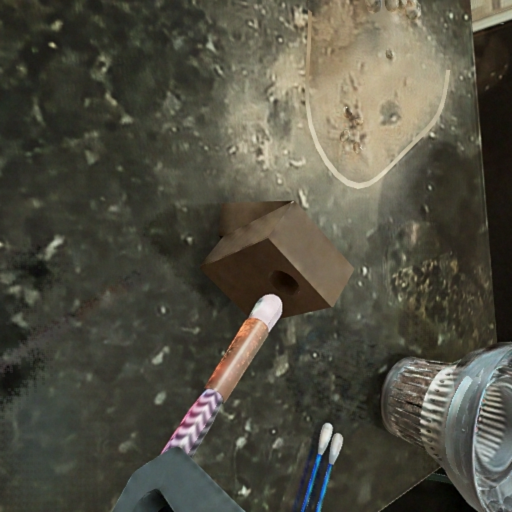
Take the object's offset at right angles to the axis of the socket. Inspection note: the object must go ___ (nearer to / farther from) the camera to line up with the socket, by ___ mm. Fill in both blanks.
Farther from, 4.2 mm

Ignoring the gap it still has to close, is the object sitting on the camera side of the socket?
Yes

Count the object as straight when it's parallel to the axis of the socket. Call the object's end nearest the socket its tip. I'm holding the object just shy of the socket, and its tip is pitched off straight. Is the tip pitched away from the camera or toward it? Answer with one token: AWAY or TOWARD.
AWAY

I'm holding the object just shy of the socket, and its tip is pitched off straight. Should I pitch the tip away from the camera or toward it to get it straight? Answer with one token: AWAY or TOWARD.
TOWARD

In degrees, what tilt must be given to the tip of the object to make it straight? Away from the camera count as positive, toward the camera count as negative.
-10.7°
